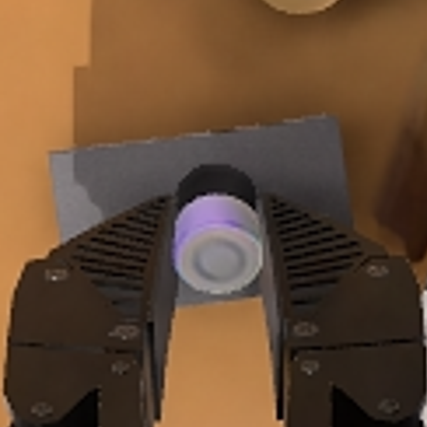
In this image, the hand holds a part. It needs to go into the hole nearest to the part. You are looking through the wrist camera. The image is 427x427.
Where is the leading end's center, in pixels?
[217, 228]

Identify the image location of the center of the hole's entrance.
[216, 205]

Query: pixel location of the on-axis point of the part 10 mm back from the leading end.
[217, 248]

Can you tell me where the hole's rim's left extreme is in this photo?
[173, 205]

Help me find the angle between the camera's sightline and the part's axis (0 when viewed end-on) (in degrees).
32

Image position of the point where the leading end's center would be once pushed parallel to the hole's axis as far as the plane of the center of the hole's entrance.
[217, 226]

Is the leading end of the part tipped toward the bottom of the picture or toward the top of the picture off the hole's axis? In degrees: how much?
23 degrees up

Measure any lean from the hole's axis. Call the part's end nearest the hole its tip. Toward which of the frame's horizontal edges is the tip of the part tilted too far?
Toward the top edge

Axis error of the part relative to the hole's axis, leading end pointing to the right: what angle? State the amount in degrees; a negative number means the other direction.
-1

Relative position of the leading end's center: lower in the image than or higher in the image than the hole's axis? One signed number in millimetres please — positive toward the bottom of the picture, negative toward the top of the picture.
+5.9

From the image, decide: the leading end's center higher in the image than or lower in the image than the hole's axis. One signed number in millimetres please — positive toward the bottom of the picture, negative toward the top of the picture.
+5.9

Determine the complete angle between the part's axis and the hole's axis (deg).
23
